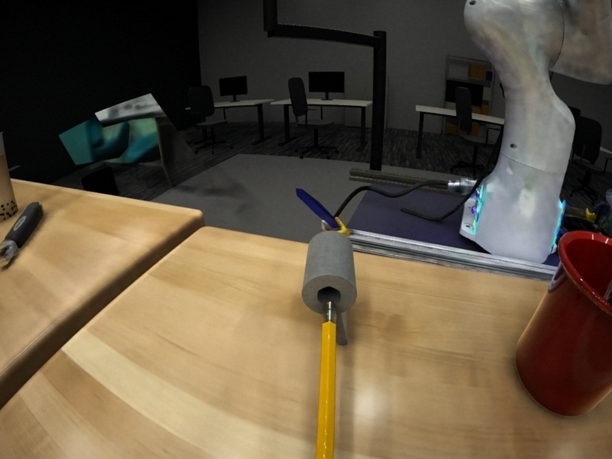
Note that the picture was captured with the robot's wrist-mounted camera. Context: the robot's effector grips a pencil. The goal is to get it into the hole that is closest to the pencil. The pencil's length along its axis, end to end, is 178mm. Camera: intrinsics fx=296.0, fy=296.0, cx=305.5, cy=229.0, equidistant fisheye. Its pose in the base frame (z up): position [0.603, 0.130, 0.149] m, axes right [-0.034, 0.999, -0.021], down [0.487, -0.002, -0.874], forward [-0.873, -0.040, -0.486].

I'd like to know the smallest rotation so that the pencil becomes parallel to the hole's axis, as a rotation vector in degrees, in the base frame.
[0, -8, -1]
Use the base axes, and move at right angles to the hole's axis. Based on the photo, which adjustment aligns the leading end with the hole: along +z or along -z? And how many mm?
+z, 3.3 mm
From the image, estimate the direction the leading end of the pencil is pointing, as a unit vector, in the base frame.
[-0.99, 0.04, 0.13]
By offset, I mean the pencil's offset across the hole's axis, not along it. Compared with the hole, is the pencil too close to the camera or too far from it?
Too far
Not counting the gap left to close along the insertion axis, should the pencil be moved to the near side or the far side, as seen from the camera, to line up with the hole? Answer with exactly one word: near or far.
near
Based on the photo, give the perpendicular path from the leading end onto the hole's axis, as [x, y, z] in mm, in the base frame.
[0.0, -0.2, 3.3]
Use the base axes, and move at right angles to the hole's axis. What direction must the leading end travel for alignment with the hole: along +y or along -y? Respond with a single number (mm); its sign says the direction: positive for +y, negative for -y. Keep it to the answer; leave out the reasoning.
-0.2
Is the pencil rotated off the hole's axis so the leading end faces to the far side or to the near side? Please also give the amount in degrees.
near side, 8°
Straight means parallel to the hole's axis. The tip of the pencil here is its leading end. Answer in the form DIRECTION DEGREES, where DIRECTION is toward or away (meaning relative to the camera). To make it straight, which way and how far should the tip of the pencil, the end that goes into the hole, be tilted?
away 8
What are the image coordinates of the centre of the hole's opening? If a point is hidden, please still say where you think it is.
[329, 296]
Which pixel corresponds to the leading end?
[329, 303]
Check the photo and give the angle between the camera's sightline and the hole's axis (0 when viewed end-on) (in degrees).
42°
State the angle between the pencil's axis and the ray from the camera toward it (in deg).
51°
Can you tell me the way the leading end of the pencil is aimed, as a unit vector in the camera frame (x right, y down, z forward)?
[0.07, -0.60, 0.80]
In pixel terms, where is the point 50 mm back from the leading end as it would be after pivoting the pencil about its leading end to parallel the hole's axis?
[326, 383]
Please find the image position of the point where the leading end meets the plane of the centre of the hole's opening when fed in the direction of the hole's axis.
[329, 300]
